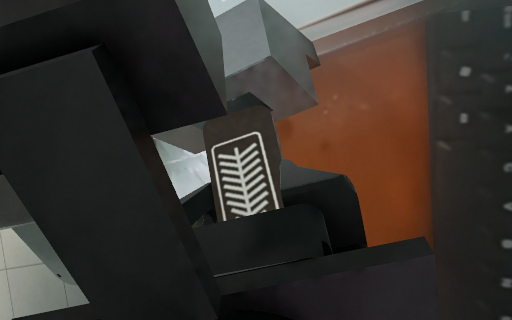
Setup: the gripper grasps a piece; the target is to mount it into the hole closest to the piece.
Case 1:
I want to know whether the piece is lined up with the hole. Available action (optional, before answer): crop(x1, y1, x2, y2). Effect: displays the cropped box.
crop(160, 30, 330, 200)
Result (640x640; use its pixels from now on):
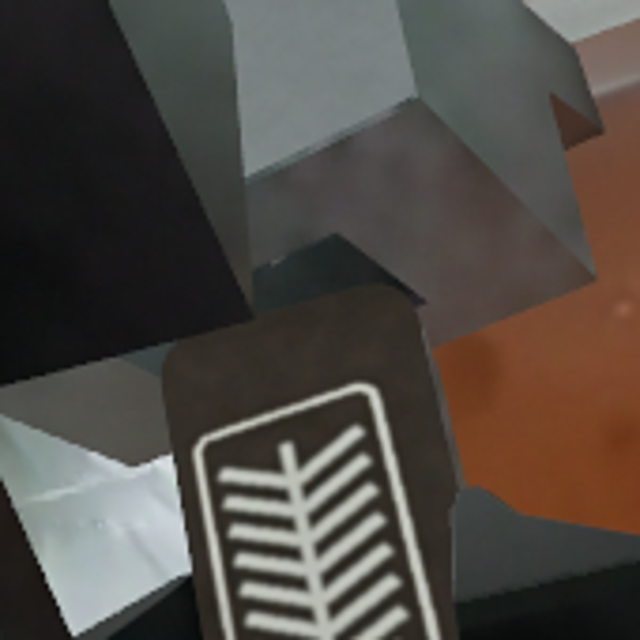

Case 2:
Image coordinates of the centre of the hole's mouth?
[262, 322]

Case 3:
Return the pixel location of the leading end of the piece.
[296, 335]

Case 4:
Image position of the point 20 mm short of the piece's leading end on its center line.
[326, 472]

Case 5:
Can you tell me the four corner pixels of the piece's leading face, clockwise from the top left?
[167, 338], [391, 277], [414, 333], [212, 387]

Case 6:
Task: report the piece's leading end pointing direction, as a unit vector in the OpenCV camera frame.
[-0.21, -0.94, 0.27]

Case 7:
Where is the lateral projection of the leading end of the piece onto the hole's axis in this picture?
[265, 341]

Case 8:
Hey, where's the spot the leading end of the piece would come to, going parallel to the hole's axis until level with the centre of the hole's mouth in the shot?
[293, 317]

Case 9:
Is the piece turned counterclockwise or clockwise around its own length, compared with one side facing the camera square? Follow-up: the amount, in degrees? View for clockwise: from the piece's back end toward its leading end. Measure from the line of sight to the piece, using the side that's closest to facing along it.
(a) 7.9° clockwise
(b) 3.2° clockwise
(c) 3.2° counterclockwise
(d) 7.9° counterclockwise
d

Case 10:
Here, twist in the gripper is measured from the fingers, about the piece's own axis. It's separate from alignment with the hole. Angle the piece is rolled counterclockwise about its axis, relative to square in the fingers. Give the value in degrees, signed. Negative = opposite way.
-1.4

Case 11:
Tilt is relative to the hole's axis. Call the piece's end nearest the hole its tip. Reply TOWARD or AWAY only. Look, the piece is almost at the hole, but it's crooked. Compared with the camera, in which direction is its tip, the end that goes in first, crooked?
TOWARD

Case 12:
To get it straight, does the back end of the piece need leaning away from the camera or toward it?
Toward the camera

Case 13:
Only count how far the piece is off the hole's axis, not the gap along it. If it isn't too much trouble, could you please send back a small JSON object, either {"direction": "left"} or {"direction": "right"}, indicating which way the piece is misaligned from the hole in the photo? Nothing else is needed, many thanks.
{"direction": "right"}

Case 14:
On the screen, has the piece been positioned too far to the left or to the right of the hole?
It has been positioned too far to the right.

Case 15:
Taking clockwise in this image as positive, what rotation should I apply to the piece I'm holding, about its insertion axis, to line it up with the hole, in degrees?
-18.1°

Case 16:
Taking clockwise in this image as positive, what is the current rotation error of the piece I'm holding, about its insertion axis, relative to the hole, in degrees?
+18.1°

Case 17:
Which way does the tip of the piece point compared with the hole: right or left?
Left

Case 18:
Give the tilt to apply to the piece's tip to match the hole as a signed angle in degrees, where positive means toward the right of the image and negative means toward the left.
+2.2°
